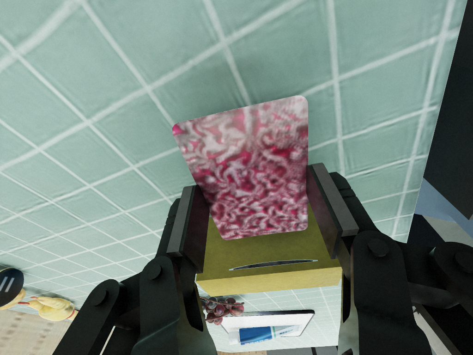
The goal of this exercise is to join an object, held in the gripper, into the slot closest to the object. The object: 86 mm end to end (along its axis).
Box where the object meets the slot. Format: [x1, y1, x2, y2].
[140, 100, 360, 320]
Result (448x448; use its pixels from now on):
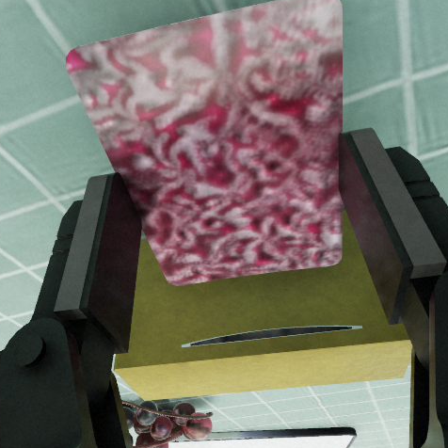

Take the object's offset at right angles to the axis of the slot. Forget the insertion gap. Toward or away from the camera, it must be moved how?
Toward the camera

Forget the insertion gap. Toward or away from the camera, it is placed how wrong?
Too far away from the camera

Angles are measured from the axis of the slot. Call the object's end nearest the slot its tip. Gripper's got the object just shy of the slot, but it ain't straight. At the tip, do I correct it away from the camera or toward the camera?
Away

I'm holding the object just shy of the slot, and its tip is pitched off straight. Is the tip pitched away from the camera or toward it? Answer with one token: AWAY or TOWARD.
TOWARD

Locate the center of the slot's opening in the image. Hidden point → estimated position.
(268, 333)

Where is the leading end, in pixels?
(253, 275)

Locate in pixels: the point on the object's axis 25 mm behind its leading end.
(241, 225)

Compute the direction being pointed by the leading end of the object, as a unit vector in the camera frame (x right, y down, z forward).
[0.22, 0.76, 0.61]

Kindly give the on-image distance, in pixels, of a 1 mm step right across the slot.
2.8

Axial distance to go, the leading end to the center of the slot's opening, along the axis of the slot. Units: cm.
2.85 cm

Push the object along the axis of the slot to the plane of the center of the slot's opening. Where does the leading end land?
(262, 314)
